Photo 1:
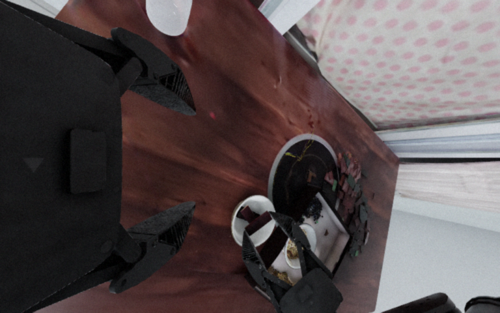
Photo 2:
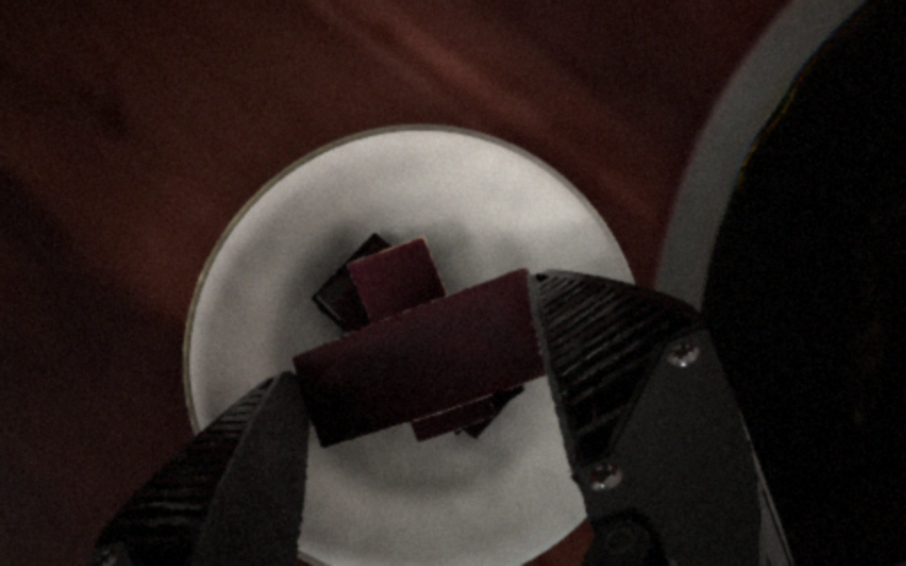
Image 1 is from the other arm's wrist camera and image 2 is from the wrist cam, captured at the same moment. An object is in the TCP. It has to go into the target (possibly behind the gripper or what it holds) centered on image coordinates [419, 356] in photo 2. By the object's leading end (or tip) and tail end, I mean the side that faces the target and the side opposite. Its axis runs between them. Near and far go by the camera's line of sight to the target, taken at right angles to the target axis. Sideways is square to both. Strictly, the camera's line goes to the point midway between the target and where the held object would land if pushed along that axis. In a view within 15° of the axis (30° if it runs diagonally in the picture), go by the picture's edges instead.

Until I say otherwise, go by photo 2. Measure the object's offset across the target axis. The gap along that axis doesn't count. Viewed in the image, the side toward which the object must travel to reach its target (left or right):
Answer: Left
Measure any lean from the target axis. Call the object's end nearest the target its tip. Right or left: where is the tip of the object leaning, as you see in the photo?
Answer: right
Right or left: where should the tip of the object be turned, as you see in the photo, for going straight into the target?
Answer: left
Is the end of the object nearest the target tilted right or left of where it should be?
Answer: right
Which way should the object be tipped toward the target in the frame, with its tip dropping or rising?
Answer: dropping
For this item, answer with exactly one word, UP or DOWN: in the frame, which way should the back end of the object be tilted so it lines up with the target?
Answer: UP
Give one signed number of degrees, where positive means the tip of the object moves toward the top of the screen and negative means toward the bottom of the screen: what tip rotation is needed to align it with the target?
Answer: -5
